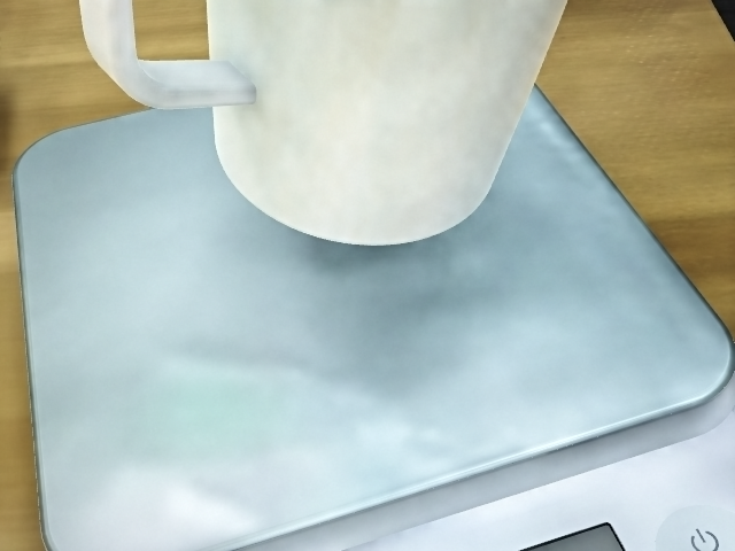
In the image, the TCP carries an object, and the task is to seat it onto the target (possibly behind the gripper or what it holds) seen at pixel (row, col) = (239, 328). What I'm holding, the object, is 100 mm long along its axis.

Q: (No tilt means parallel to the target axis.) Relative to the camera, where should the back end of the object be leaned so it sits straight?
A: Away from the camera
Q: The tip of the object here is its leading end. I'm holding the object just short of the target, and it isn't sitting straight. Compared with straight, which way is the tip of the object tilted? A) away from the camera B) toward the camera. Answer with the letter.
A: A
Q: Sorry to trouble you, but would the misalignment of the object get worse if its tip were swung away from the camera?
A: Yes
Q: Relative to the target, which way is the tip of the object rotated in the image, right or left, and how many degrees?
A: Left, 11.4 degrees
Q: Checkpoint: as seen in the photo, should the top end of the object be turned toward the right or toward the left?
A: left
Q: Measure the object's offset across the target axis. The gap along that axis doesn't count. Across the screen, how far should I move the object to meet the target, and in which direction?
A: 8.9 mm to the left
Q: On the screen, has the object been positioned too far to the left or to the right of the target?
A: It has been positioned too far to the right.
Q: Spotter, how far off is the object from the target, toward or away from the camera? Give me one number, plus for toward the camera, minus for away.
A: -1.7 mm
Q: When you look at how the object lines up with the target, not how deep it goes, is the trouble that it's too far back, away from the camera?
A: Yes
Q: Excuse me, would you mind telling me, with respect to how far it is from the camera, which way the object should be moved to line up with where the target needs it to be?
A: Nearer the camera
